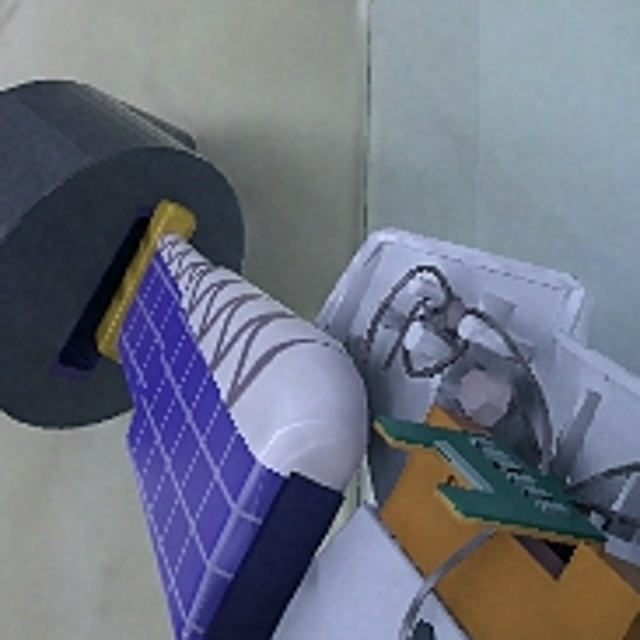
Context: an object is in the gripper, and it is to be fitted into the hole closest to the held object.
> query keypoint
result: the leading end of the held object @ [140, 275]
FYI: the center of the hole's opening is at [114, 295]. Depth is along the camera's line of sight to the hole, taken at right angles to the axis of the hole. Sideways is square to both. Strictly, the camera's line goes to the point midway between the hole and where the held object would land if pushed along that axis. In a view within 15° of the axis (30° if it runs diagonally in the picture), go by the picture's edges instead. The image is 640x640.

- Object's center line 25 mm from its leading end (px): [160, 307]
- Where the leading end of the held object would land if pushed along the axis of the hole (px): [117, 254]
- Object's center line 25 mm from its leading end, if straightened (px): [204, 330]
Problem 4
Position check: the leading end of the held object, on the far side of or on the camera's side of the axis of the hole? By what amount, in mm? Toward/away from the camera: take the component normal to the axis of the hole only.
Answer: 9 mm to the camera's side
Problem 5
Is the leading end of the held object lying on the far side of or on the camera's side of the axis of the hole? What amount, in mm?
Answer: 9 mm to the camera's side
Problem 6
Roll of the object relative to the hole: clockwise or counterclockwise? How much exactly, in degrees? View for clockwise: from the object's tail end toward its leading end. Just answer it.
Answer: 2 degrees counterclockwise
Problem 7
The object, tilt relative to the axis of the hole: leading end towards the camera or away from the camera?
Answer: Away
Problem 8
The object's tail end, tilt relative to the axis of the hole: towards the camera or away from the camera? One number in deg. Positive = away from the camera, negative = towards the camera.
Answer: -30
